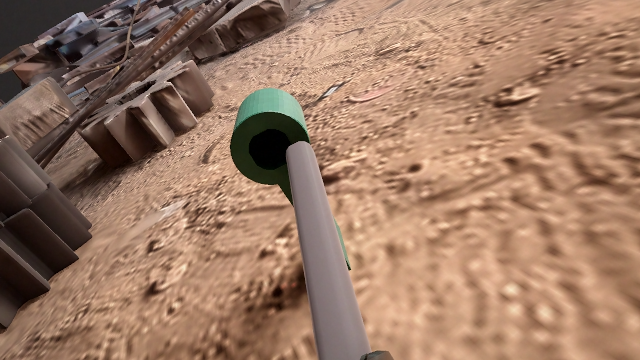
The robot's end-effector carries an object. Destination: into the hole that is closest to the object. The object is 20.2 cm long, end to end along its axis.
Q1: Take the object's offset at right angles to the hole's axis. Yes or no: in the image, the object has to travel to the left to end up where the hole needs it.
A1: Yes
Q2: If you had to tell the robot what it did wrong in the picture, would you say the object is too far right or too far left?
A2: I'd say it's too far right.
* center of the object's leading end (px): [300, 154]
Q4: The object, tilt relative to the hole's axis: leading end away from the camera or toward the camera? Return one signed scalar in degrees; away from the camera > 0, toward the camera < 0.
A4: -6
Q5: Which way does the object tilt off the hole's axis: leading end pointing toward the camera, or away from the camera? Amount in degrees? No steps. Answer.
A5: toward, 6°
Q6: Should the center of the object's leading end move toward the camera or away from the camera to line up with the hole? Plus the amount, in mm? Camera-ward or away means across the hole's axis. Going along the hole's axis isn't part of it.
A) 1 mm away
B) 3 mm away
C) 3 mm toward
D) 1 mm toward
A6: A
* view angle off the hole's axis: 22°
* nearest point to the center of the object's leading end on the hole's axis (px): [270, 160]
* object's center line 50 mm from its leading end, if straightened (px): [314, 237]
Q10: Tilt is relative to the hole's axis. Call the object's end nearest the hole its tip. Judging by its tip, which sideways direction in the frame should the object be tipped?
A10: Right
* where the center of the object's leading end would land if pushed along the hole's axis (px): [298, 144]
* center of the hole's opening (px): [270, 149]
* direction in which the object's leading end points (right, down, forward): [-0.15, -0.53, 0.84]
